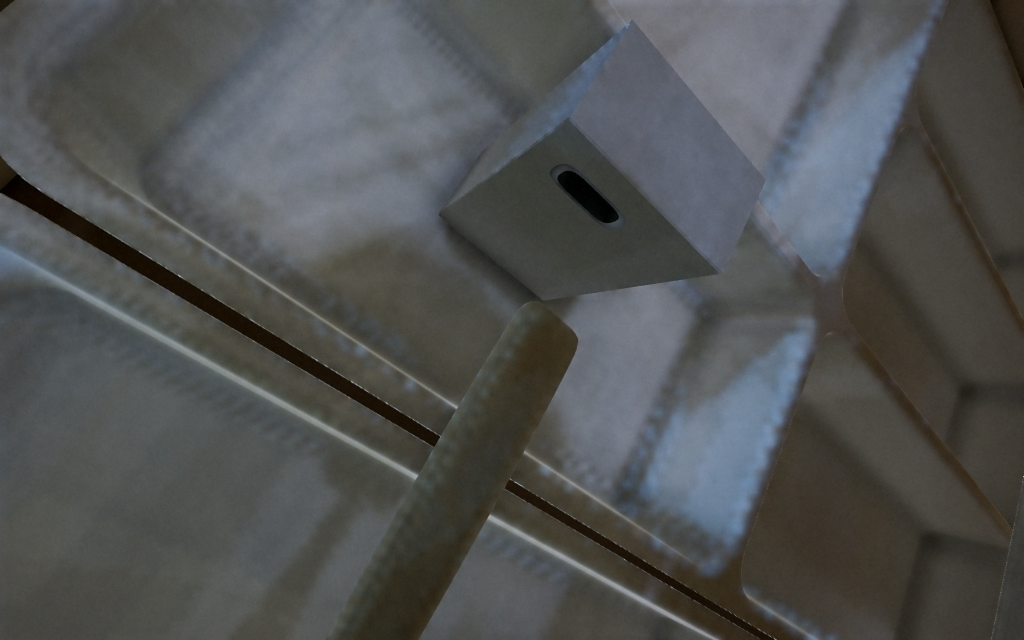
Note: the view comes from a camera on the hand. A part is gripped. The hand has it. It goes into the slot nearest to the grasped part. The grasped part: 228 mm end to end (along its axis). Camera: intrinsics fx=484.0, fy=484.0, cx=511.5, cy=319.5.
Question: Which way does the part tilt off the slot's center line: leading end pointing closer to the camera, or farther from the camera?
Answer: farther

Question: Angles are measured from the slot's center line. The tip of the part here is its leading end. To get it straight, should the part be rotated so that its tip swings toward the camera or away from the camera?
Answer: Toward the camera

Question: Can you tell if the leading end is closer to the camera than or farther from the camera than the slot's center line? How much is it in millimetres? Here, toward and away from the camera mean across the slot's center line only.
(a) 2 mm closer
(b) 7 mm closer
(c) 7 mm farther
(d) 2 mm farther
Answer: b

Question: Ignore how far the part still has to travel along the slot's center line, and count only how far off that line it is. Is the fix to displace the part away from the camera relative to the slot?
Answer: Yes

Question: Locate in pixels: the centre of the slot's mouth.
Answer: x=588, y=198

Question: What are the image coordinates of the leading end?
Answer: x=555, y=317

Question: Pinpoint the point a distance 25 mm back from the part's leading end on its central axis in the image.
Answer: x=491, y=428

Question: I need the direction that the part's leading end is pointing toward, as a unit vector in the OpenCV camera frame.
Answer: [0.48, -0.79, 0.38]

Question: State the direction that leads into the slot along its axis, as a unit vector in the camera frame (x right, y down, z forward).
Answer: [0.49, -0.82, 0.29]

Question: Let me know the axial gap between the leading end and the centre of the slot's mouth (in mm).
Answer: 31

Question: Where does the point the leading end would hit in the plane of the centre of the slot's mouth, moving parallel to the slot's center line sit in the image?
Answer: x=622, y=197
